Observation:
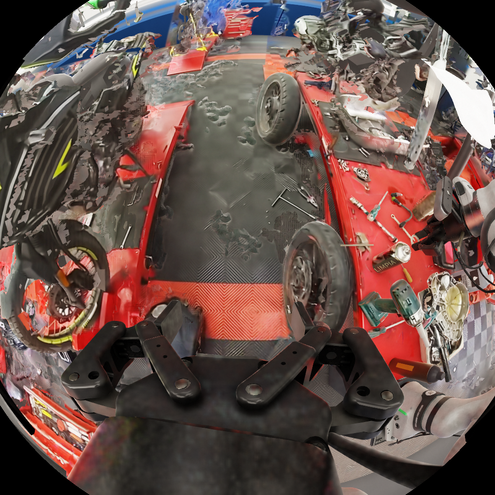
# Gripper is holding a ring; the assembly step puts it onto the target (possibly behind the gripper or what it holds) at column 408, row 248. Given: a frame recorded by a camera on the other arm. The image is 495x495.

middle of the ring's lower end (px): (414, 242)
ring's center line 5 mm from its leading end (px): (416, 241)
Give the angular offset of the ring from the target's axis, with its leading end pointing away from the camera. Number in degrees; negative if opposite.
-5
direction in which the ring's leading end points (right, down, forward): [-0.08, 0.24, 0.97]
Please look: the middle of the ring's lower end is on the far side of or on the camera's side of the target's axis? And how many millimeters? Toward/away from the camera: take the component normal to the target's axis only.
Unclear from this view: somewhere between 11.0 mm to the camera's side and 8.0 mm to the far side. I'd look again from closer, or from another side.
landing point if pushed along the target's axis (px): (408, 246)
